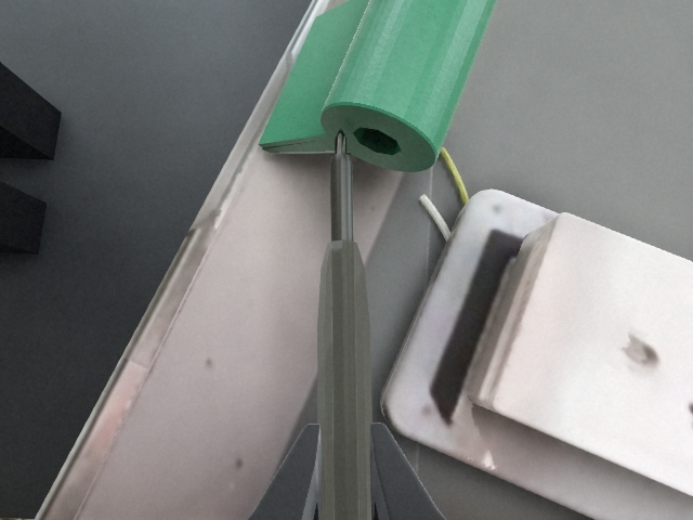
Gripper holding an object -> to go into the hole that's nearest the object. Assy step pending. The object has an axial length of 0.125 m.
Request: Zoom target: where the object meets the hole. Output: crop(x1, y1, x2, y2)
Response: crop(210, 50, 440, 280)
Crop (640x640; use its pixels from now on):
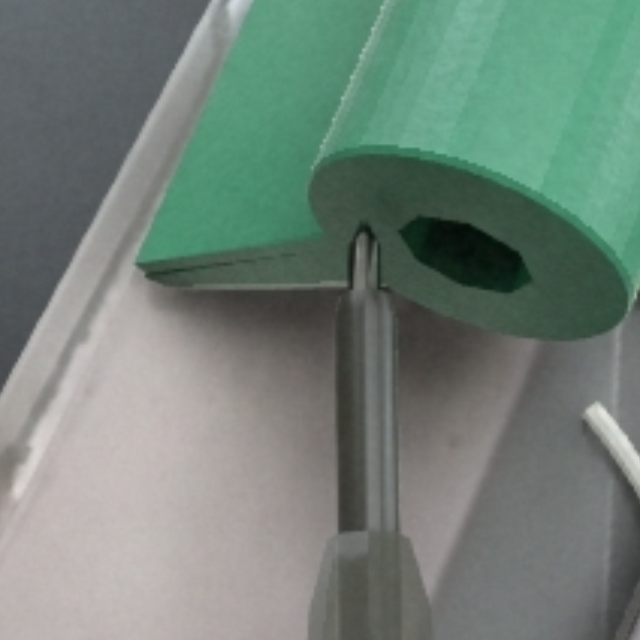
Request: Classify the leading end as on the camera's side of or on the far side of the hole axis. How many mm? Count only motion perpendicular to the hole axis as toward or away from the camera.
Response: 0.1 mm to the camera's side
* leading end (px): (363, 215)
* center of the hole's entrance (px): (465, 256)
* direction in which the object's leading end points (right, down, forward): [-0.02, -0.98, 0.17]
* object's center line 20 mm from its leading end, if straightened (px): (280, 412)
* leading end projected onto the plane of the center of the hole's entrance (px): (365, 211)
